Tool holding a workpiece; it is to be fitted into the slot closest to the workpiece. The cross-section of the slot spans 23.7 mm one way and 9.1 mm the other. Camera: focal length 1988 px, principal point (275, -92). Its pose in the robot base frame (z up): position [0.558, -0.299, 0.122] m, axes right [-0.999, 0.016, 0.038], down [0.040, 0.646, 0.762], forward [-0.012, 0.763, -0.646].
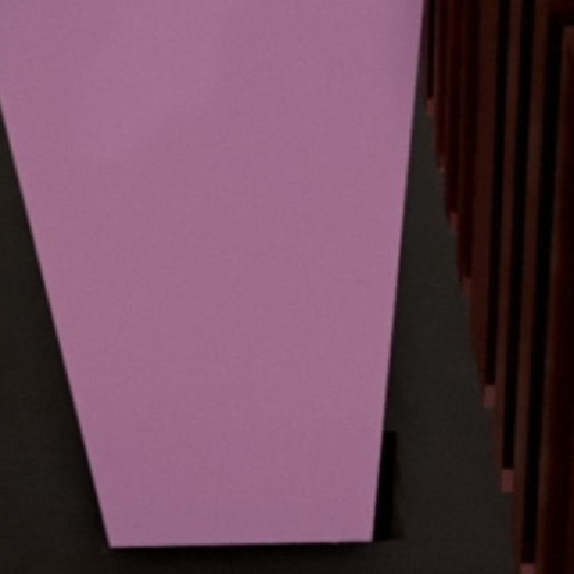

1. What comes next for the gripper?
Tilt the workpiece's tail end 5° away from the viewer, pivoting on its leading end. Shift the workpiece 3.9 mm away from the viewer. Then guide it straight in.
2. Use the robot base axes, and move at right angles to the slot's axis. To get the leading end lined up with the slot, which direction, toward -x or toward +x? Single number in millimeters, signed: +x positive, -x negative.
-0.9
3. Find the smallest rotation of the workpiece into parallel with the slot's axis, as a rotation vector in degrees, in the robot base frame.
[5, 0, 0]
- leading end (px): (240, 510)
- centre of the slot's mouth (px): (252, 490)
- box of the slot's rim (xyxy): [101, 431, 405, 552]
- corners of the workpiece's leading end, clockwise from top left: (112, 481), (368, 475), (371, 540), (110, 546)
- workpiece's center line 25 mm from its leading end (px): (231, 386)
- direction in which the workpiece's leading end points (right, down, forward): [0.01, 0.57, 0.82]
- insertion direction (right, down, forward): [0.02, 0.65, 0.76]
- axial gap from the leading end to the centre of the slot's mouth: 5.4 mm
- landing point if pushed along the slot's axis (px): (242, 539)
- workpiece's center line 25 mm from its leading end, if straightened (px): (229, 354)
